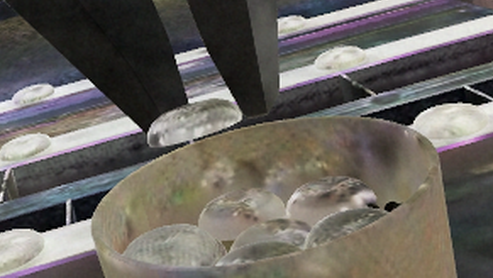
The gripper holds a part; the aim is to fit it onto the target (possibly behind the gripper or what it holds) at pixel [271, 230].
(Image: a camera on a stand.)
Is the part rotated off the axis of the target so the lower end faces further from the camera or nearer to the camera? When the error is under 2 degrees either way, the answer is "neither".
Nearer

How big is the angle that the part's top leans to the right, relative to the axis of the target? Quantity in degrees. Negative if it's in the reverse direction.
-3

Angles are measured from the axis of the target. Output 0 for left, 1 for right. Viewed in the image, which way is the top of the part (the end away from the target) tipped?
0

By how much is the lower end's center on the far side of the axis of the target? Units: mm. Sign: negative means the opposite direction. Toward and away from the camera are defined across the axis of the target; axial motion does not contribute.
2

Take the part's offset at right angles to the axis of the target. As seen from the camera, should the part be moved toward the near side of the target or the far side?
near
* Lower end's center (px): [196, 132]
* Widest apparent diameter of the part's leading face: 99 px
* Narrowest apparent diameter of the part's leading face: 11 px
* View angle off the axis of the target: 65 degrees
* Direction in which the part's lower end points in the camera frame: [0.29, 0.95, -0.07]
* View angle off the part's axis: 84 degrees
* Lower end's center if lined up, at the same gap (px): [246, 124]
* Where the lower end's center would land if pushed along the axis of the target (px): [222, 236]
